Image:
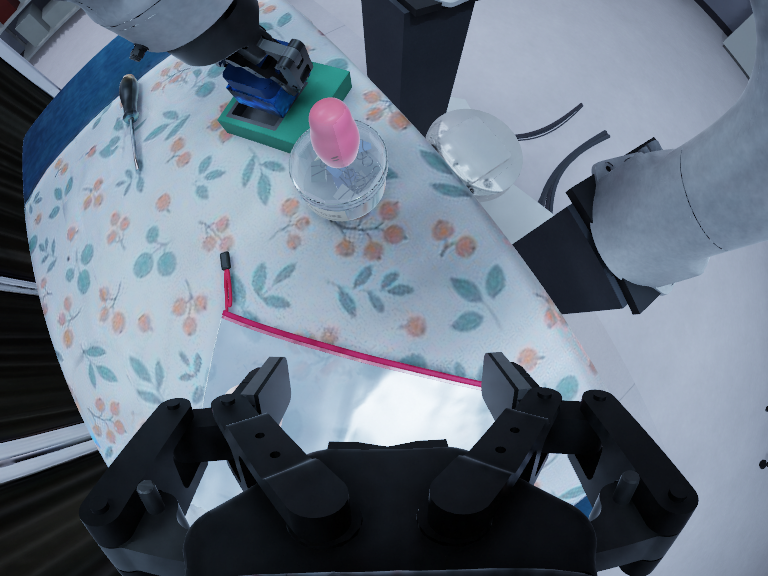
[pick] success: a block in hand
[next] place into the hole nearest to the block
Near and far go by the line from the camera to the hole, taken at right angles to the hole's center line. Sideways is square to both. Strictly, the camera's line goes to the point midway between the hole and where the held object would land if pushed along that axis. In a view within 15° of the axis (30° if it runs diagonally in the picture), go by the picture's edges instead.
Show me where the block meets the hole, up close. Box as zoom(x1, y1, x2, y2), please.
zoom(210, 0, 370, 160)
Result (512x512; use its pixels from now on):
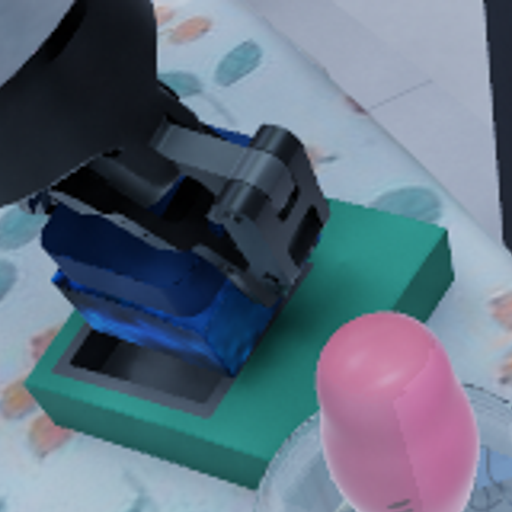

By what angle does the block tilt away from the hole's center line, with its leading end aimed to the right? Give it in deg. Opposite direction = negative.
4

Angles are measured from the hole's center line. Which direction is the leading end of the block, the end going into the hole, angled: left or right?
right

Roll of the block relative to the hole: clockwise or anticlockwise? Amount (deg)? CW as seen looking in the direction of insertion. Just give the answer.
Clockwise, 2°

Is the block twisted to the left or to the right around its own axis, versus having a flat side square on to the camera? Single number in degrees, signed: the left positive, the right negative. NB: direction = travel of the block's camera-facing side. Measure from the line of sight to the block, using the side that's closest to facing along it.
-33

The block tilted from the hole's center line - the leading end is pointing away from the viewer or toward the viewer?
Away

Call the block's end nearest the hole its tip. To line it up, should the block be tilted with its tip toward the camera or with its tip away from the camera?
Tilt it 10° with its tip toward the camera.
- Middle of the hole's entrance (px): [179, 315]
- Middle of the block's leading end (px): [205, 279]
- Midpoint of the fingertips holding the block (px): [191, 249]
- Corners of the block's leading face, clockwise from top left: [180, 190], [323, 235], [234, 379], [91, 328]
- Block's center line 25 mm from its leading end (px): [184, 246]
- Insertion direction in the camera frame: [0.01, 0.11, 0.99]
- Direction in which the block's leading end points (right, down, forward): [-0.01, -0.08, 1.00]
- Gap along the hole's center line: 13.6 mm
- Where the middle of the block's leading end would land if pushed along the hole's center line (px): [215, 302]
